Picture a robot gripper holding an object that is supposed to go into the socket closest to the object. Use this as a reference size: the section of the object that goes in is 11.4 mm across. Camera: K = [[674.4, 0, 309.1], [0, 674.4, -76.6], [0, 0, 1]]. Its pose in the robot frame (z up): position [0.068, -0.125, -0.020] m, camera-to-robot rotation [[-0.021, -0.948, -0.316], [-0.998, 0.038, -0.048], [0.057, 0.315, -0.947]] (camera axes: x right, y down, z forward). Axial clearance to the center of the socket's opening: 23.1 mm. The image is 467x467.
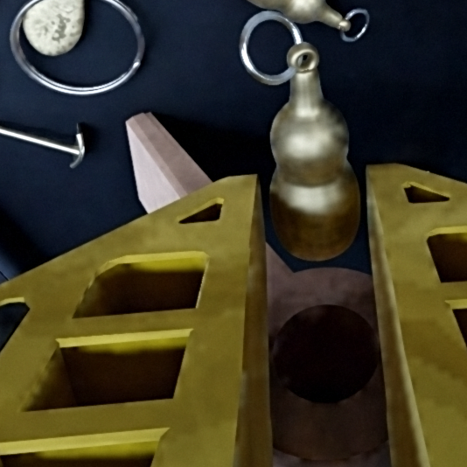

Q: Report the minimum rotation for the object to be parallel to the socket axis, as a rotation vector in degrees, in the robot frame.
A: [0, -1, -1]
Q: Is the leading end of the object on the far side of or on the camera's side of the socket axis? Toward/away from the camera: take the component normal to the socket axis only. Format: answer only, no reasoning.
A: camera's side
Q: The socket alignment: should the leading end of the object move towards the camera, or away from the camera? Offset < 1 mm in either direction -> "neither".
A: away
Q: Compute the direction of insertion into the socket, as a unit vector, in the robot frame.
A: [-1.00, -0.04, 0.00]
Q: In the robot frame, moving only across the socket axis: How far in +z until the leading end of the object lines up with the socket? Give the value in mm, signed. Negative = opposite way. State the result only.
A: -3
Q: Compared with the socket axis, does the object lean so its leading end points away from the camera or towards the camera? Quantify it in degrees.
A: 0.9° towards
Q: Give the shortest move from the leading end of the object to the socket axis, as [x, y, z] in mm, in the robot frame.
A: [0.0, 0.0, -2.6]
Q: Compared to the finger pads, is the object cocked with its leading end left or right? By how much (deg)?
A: 1.0° right
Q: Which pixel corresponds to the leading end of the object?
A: (317, 233)
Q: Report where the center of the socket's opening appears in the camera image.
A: (325, 349)
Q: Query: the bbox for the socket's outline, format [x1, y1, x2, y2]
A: [272, 304, 378, 402]
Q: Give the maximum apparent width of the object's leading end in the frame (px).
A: 82
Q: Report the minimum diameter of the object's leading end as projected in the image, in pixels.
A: 61
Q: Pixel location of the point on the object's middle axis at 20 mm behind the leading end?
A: (306, 98)
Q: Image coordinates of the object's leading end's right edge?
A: (358, 230)
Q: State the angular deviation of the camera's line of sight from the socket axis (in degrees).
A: 39.2
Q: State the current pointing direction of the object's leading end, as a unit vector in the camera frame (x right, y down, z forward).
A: [0.07, 0.95, 0.30]
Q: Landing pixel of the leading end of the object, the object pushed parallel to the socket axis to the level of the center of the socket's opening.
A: (327, 366)
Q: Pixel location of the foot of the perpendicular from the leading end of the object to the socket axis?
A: (316, 219)
